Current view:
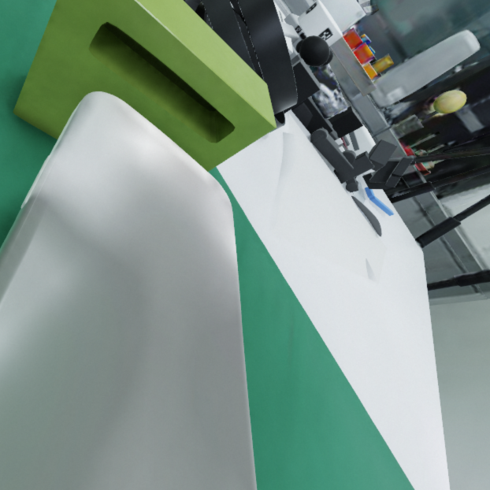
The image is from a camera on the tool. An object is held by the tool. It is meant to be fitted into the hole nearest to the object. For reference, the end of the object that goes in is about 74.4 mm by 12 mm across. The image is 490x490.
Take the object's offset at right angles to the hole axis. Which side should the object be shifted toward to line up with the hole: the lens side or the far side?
the lens side
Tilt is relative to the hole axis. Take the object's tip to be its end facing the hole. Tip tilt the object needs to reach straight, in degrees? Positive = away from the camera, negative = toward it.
-7°
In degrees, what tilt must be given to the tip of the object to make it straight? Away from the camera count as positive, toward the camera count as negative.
-7°
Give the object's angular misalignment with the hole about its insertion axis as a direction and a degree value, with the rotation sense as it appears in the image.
clockwise 2 deg
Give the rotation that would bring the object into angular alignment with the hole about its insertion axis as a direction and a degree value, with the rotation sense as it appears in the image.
anticlockwise 2 deg
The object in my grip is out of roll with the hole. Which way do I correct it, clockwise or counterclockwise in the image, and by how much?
Counterclockwise, by 2°.
